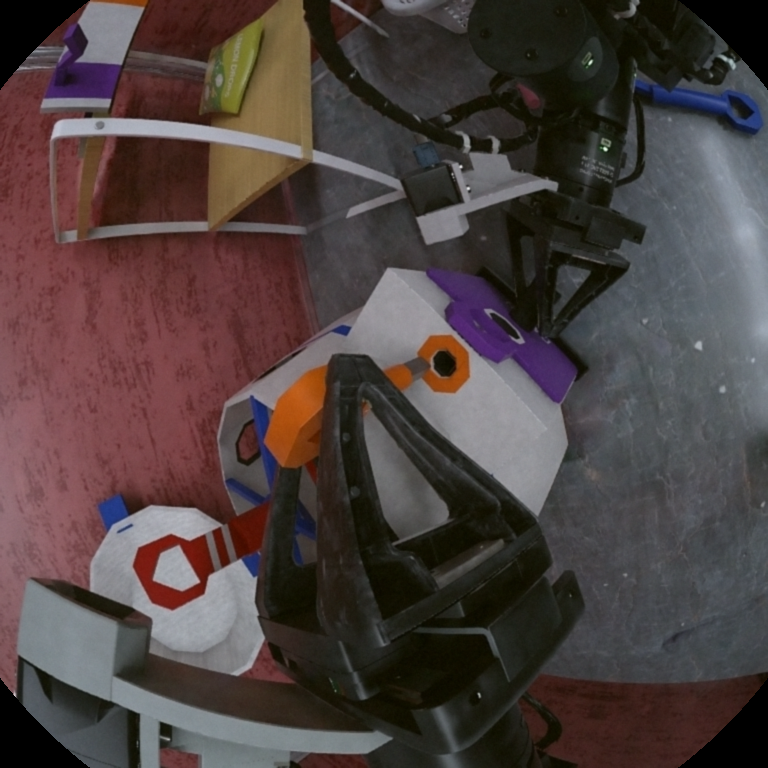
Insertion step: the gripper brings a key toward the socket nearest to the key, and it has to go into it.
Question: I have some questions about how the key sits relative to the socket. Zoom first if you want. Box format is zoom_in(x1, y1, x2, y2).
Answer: zoom_in(360, 310, 460, 410)
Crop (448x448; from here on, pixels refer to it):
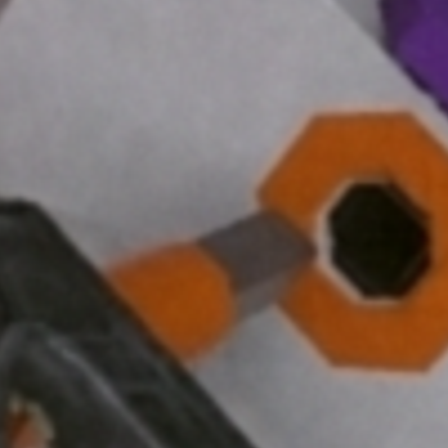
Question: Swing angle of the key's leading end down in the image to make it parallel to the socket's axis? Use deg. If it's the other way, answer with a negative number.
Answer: 5
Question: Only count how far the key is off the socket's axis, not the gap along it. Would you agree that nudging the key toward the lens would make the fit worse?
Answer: No
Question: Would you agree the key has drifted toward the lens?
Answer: No
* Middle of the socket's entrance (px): [370, 243]
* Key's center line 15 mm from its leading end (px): [220, 280]
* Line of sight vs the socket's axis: 30°
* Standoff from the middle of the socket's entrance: 13.0 mm
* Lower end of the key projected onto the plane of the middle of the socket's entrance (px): [344, 229]
